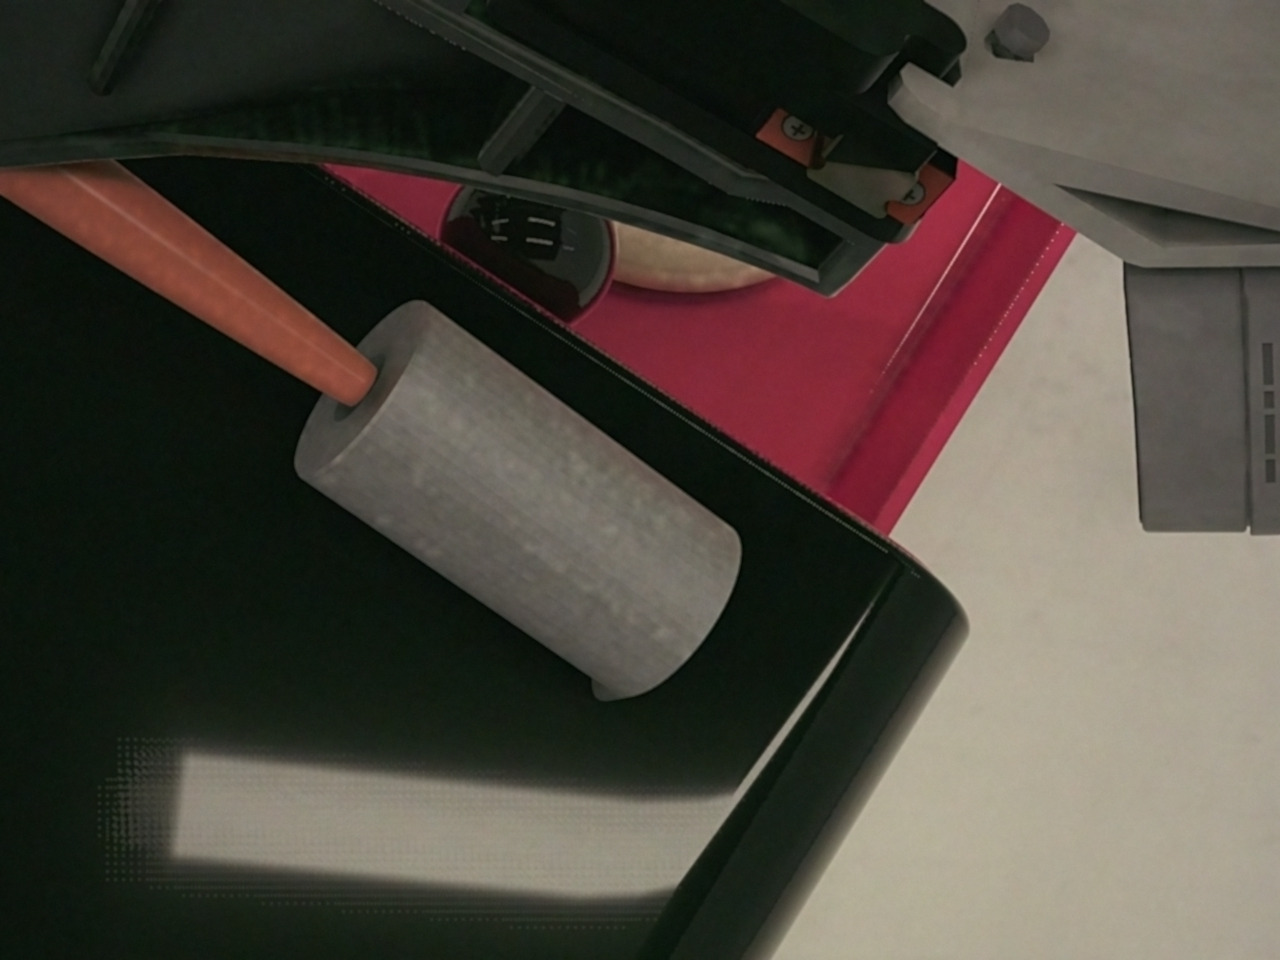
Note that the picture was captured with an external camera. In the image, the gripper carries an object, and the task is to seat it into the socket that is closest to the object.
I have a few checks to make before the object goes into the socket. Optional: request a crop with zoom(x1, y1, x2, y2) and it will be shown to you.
zoom(110, 140, 480, 510)
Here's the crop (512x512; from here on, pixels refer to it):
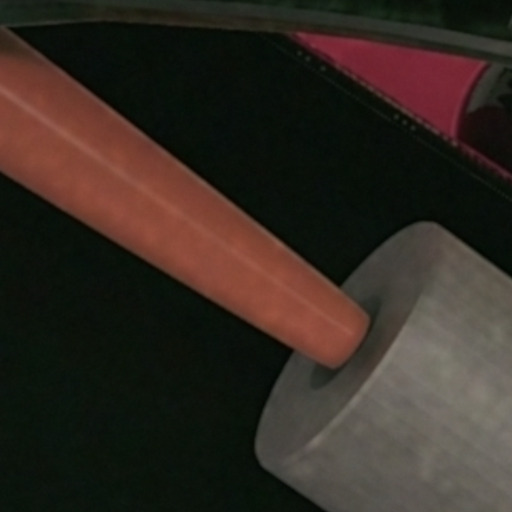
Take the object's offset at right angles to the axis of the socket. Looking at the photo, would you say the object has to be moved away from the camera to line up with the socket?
Yes
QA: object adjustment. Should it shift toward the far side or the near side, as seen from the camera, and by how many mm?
Far side, 8 mm
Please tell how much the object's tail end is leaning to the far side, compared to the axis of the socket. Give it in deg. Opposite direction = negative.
0.6
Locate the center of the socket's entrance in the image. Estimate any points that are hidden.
(345, 341)
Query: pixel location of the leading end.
(357, 347)
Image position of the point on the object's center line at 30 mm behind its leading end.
(99, 166)
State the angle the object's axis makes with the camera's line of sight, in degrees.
75.2°
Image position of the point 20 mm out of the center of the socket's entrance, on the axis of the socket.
(180, 224)
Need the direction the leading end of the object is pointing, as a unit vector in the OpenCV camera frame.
[0.76, 0.54, 0.36]
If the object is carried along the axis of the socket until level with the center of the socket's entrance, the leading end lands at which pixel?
(365, 353)
